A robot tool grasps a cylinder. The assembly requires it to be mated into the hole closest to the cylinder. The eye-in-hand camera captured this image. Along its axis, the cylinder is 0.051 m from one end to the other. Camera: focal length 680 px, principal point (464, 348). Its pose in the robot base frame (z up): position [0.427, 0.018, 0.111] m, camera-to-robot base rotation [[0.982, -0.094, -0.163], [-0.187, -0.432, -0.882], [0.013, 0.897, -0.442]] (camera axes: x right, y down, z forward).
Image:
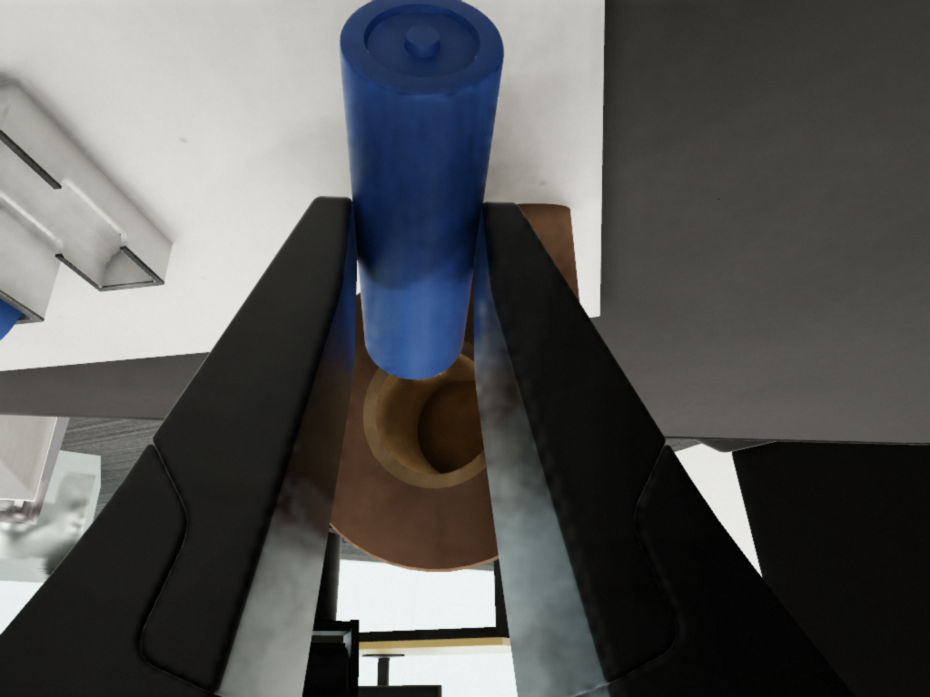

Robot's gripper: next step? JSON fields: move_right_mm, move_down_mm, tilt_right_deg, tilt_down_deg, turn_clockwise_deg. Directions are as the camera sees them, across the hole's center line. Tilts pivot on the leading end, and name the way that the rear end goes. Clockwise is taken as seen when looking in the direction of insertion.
{"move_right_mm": 0.4, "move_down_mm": 9.1, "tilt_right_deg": -14, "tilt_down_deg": 19, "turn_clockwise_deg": 0}

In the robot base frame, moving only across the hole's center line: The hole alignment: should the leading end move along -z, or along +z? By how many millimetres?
+z, 8.8 mm

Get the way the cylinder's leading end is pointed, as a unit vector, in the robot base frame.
[-0.27, -0.96, 0.09]

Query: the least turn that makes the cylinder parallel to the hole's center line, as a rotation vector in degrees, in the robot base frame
[18, -4, 15]

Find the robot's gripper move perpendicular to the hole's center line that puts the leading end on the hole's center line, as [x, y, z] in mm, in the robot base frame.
[-0.1, -2.0, 8.8]
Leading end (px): (414, 340)
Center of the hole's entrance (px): (434, 410)

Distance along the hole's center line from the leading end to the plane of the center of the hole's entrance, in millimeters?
Unclear when looking along the axis: probably 5 to 17 mm. A look from the side would help.
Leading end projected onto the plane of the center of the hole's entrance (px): (432, 357)
